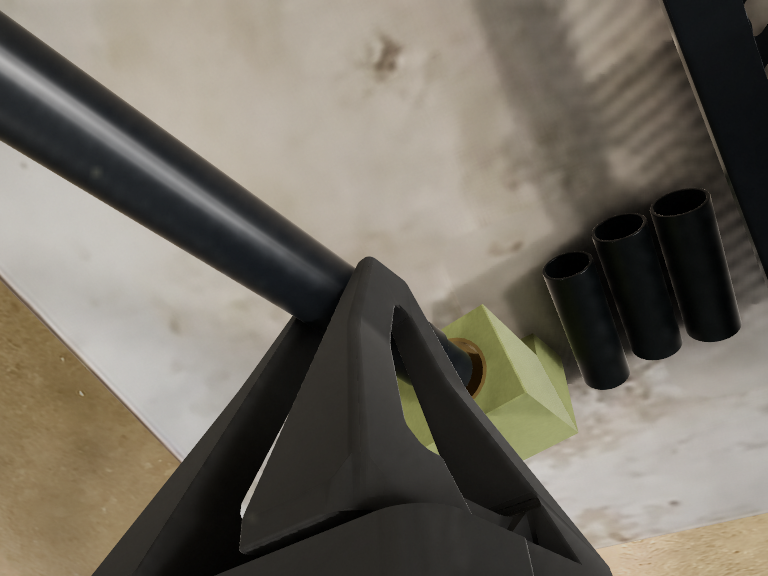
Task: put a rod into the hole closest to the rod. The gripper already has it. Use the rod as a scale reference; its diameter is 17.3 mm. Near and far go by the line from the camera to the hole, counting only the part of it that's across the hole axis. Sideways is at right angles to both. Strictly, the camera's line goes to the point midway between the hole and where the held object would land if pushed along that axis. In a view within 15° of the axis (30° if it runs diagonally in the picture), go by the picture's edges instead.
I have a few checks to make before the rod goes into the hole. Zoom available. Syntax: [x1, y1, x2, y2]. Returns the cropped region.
[260, 180, 580, 500]
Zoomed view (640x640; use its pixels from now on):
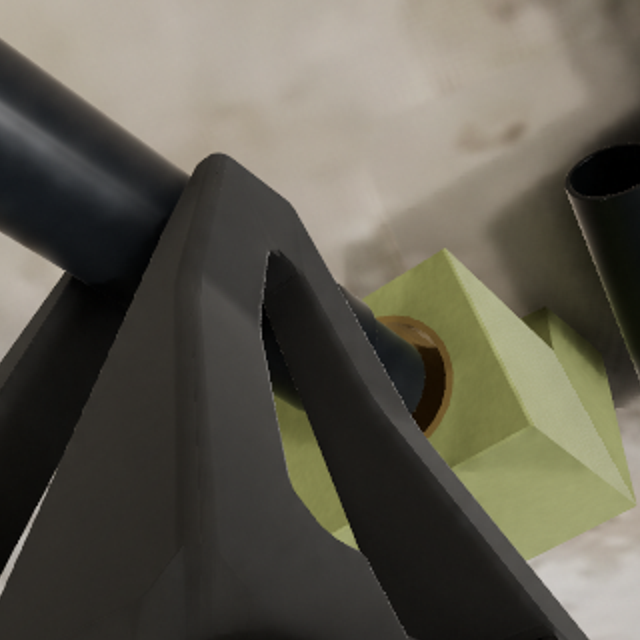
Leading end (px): x=381, y=388
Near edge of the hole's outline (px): x=433, y=420
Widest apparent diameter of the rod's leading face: 108 px
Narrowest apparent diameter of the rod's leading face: 78 px
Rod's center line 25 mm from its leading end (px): x=266, y=313
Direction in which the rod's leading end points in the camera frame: [0.66, 0.48, 0.57]
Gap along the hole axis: 7 mm
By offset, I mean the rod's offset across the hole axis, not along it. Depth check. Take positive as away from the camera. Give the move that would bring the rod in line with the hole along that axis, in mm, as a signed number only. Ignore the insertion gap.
+4
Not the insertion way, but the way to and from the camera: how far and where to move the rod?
4 mm farther from the camera
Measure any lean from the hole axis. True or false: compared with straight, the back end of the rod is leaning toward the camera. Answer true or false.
false
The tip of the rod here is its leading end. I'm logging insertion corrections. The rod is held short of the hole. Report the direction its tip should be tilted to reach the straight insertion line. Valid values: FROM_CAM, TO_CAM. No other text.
FROM_CAM
